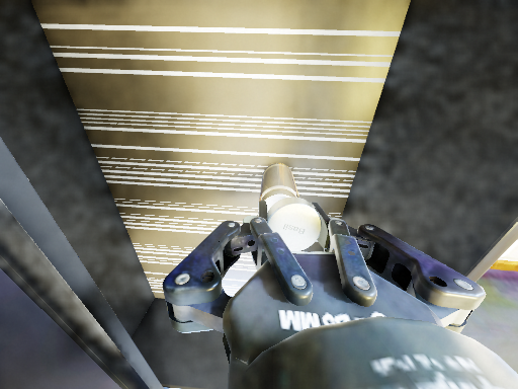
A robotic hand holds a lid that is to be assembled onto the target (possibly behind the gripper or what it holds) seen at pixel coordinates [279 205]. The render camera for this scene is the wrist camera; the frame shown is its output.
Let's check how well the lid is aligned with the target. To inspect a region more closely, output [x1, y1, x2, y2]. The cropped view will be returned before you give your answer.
[240, 130, 360, 250]
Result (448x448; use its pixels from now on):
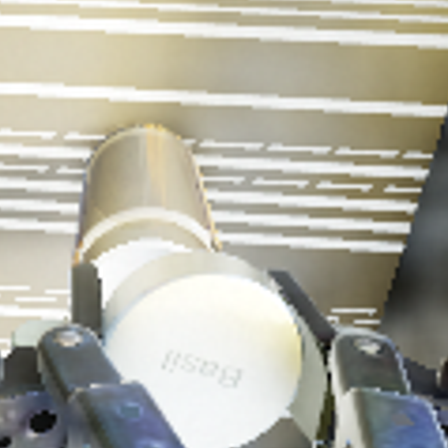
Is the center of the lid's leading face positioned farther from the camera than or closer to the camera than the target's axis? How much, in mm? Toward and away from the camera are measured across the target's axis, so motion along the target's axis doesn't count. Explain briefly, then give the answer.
Leading end at (190, 338), target at (147, 280)
Gap along the axis ≈ 34.8 mm
Pushed straight on, it lands at (178, 263)
Its miss has a component of 14.7 px closer to the camera
Scale that way ≈ 3.05 px/mm
Offset = 14.7 / 3.05 = 4.8 mm
Answer: closer, 4.8 mm
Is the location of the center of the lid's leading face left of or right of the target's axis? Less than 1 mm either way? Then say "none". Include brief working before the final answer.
Leading end at (190, 338), target at (147, 280)
Gap along the axis ≈ 34.8 mm
Pushed straight on, it lands at (178, 263)
Its miss has a component of 33.3 px right
Scale that way ≈ 3.59 px/mm
Offset = 33.3 / 3.59 = 9.3 mm
Answer: right
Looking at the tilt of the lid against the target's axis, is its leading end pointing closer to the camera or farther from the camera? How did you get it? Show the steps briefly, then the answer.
Leading end at (190, 338)
10 mm back along its center line: (198, 360)
If it were straight, that would be at (194, 366)
The difference has a component of 5.5 px closer to the camera
At about 3.63 px/mm, that's 5.5 / 3.63 = 1.5 mm
Its tail end leans asin(1.5 / 10) = 9° that way, so its leading end points farther from the camera
Answer: farther
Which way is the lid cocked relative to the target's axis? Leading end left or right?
left
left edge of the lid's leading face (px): (96, 351)
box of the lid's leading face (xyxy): [95, 249, 286, 420]
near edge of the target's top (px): (139, 213)
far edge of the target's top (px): (154, 341)
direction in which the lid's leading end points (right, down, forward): [0.00, -0.33, 0.95]
